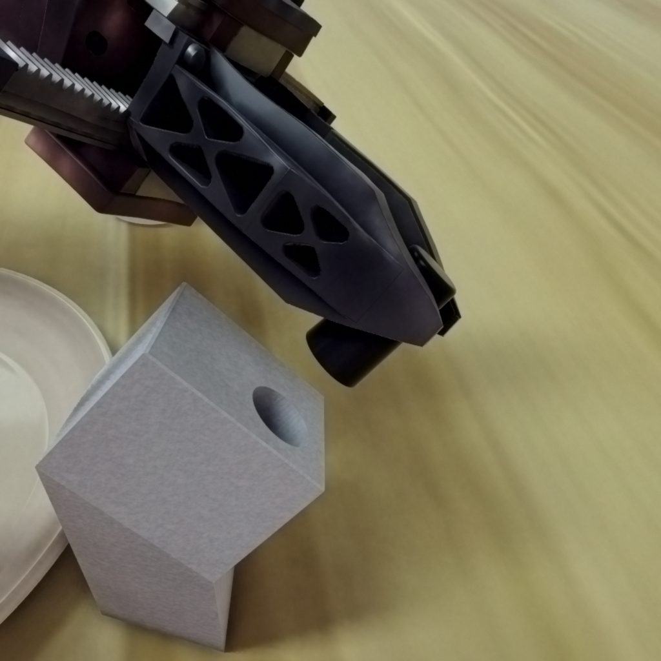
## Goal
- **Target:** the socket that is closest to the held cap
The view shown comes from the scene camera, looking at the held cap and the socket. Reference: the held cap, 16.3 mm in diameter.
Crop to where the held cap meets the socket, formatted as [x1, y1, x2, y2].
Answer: [210, 210, 480, 480]
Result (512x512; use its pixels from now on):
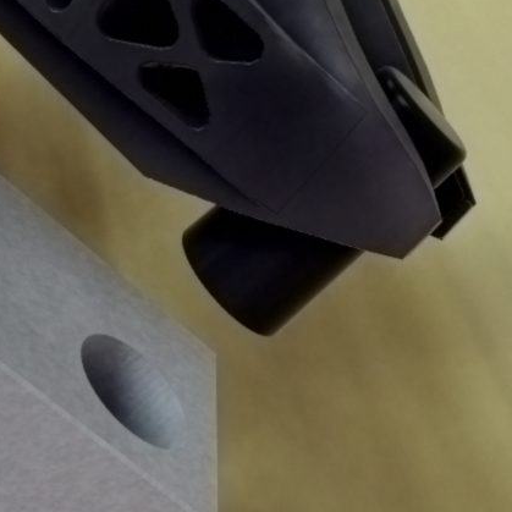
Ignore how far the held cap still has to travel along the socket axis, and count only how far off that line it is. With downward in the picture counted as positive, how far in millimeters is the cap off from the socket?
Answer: -1.9 mm
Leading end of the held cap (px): (230, 282)
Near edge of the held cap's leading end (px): (211, 298)
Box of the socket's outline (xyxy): [80, 333, 187, 449]
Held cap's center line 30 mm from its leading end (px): (425, 112)
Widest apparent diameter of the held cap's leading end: 139 px
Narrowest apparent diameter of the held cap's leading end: 45 px
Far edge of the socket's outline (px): (157, 370)
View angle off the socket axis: 64°
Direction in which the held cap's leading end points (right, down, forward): [-0.71, 0.63, 0.30]
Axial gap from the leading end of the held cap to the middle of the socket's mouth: 18.3 mm
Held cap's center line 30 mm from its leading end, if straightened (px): (421, 107)
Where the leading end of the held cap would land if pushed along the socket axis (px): (124, 378)
